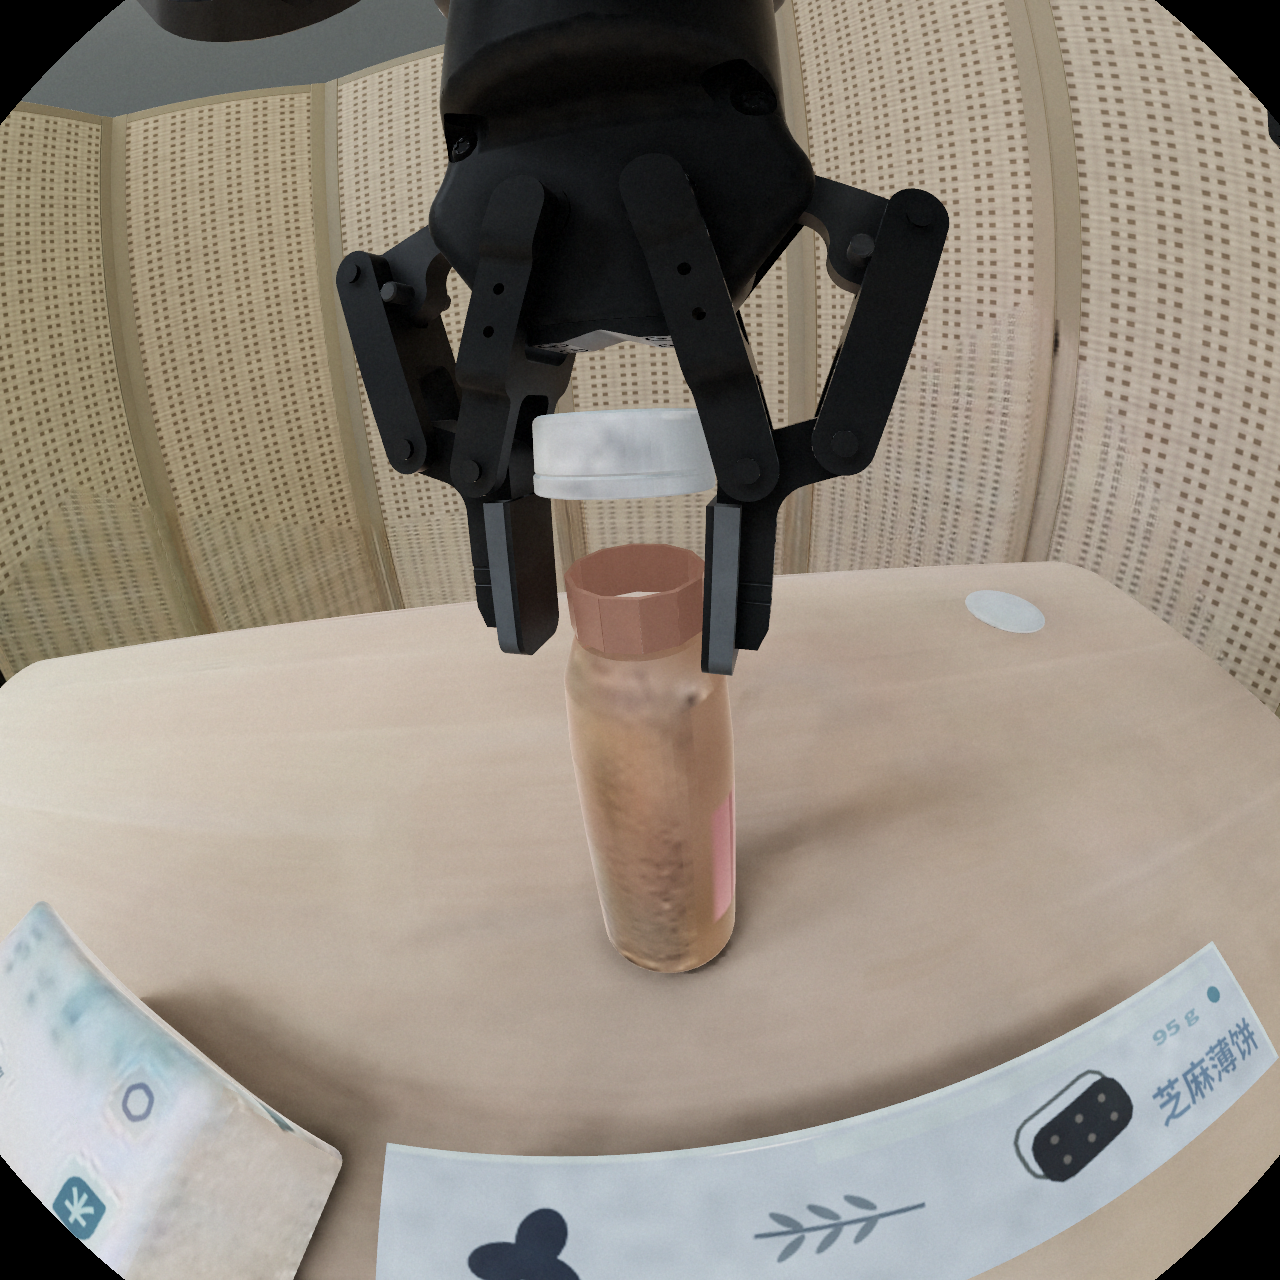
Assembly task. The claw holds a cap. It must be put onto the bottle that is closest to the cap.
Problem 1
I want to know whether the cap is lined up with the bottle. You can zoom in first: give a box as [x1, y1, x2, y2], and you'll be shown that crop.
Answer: [440, 330, 770, 660]
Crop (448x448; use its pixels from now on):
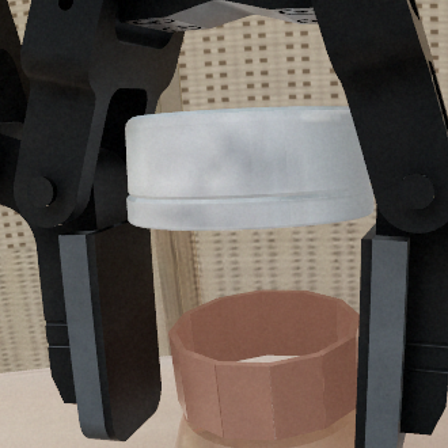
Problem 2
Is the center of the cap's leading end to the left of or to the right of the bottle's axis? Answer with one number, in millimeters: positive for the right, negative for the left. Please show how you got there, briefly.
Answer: Leading end at [251, 213], bottle at [264, 322]
Gap along the axis ≈ 21.5 mm
Pushed straight on, it lands at [259, 329]
Its miss has a component of 5.3 px to the left
Scale that way ≈ 5.58 px/mm
Offset = 5.3 / 5.58 = 0.9 mm
So: -0.9
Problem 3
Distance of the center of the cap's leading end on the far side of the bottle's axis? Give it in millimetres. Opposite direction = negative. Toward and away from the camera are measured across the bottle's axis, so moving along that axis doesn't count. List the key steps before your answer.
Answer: Leading end at [251, 213], bottle at [264, 322]
Gap along the axis ≈ 21.5 mm
Pushed straight on, it lands at [259, 329]
Its miss has a component of 6.8 px nearer to the camera
Scale that way ≈ 2.22 px/mm
Offset = 6.8 / 2.22 = 3.1 mm
So: -3.1
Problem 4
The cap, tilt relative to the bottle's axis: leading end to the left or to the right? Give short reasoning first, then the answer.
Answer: Leading end at [251, 213]
10 mm back along its center line: [248, 153]
If it were straight, that would be at [246, 154]
The difference has a component of 1.8 px to the right
At about 6.13 px/mm, that's 1.8 / 6.13 = 0.3 mm
Its top leans asin(0.3 / 10) = 2° that way, so its leading end points to the left
So: Left
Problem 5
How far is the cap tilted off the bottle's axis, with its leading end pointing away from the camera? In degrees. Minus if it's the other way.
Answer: -8
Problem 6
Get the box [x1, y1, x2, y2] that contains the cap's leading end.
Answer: [129, 200, 373, 231]
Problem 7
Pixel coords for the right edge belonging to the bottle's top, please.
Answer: [360, 316]
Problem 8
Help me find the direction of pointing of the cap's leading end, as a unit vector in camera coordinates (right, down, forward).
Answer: [0.04, 0.92, 0.38]
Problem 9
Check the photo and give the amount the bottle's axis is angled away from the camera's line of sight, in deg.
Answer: 67 deg
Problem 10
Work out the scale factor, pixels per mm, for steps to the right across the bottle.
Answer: 5.5
